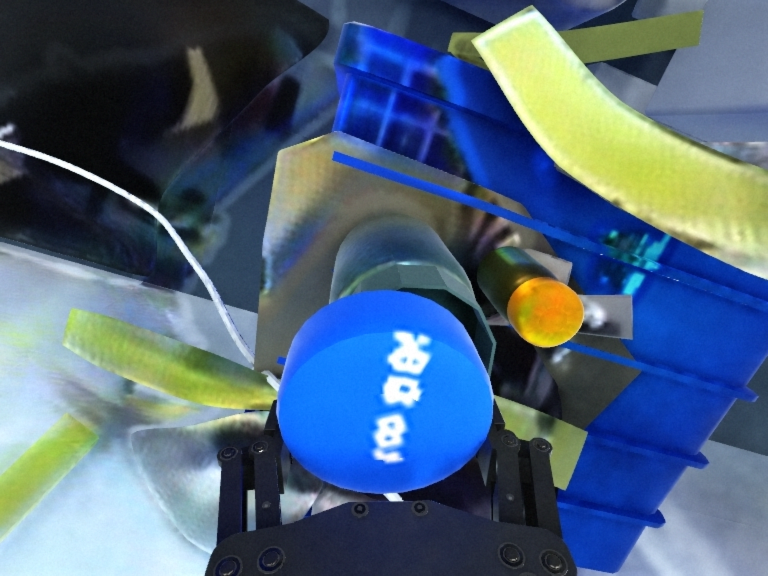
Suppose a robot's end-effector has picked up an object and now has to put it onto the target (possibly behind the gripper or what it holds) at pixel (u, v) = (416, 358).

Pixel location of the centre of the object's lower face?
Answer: [382, 373]

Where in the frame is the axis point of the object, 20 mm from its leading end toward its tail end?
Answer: [384, 408]

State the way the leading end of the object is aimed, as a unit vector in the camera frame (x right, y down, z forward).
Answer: [-0.04, -0.44, 0.90]

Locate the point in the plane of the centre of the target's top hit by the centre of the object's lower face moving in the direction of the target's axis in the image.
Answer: [380, 360]

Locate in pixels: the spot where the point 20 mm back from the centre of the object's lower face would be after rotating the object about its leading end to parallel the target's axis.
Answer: [385, 404]

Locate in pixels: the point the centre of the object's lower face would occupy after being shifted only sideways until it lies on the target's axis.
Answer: [419, 371]

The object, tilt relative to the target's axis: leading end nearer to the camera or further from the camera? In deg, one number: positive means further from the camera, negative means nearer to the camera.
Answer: -5

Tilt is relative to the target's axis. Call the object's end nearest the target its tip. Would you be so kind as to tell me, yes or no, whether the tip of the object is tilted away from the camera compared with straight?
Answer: No
